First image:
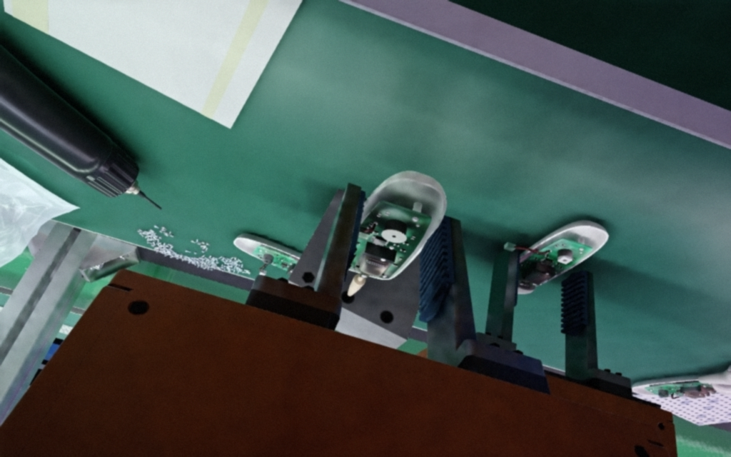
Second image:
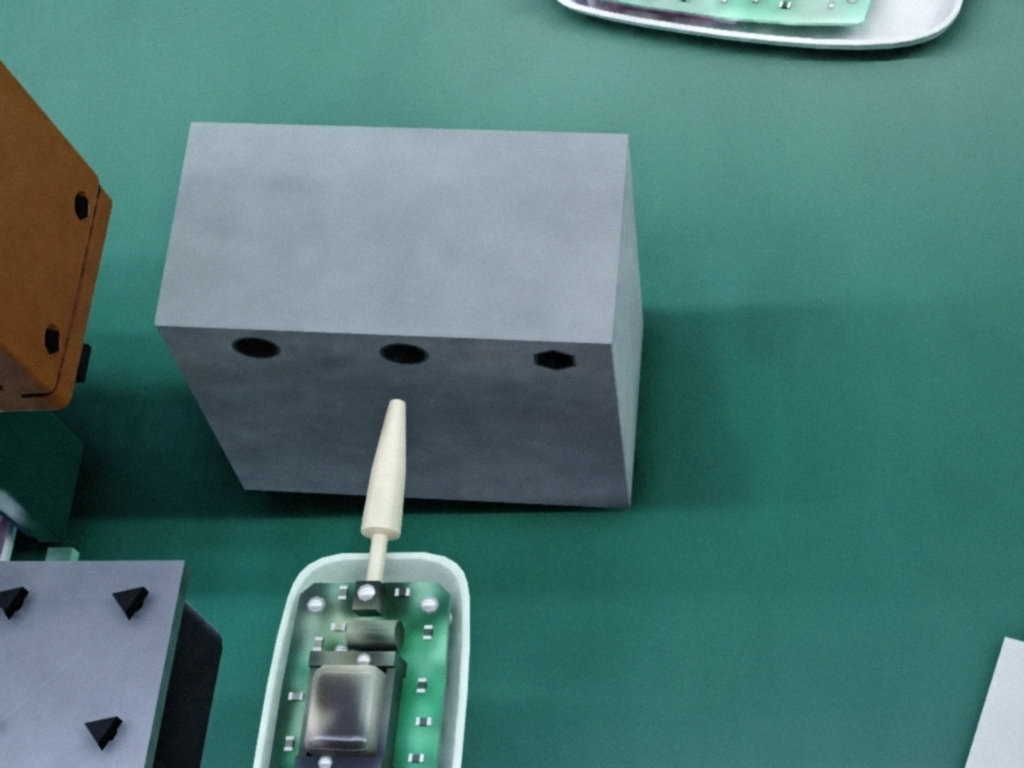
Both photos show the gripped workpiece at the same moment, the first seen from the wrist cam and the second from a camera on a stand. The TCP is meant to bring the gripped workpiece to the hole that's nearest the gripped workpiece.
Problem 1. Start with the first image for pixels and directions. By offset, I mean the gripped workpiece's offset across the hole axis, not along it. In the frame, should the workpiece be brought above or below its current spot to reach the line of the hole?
Above

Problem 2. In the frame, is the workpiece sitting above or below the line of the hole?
Below

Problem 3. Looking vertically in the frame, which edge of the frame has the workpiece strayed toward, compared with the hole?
The bottom edge

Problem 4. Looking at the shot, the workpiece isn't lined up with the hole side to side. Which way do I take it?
Right

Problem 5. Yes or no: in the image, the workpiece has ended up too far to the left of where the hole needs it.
Yes

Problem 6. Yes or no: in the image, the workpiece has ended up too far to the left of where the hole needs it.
Yes
